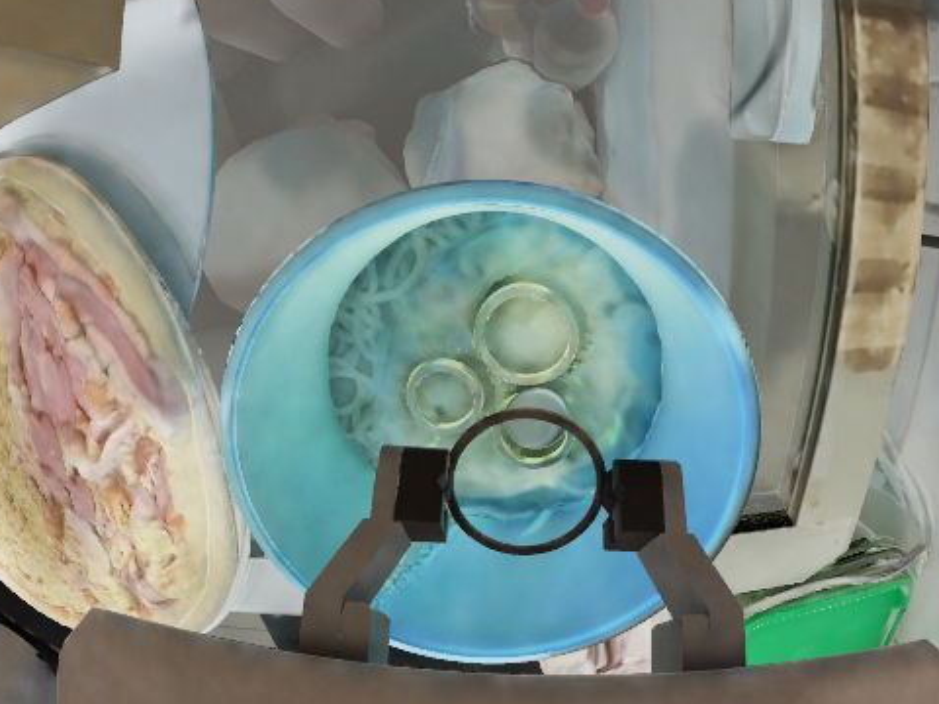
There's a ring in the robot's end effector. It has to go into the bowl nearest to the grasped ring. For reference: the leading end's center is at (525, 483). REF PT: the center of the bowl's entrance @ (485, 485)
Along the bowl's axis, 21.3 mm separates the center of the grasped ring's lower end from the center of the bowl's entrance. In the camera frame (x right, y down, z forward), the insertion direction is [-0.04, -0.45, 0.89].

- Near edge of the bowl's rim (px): (489, 198)
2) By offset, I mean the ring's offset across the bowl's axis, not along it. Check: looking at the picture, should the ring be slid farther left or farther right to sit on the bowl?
Farther left
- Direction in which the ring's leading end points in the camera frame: [-0.04, -0.34, 0.94]
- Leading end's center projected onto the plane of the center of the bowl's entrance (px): (523, 441)
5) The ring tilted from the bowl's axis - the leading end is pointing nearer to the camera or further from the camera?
Further
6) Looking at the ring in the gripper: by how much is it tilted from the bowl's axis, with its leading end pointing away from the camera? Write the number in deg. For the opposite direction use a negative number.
7
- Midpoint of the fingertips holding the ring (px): (531, 457)
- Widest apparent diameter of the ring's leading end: 161 px
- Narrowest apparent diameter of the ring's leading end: 144 px
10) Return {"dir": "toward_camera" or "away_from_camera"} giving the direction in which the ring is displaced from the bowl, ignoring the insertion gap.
{"dir": "toward_camera"}
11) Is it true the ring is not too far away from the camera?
Yes
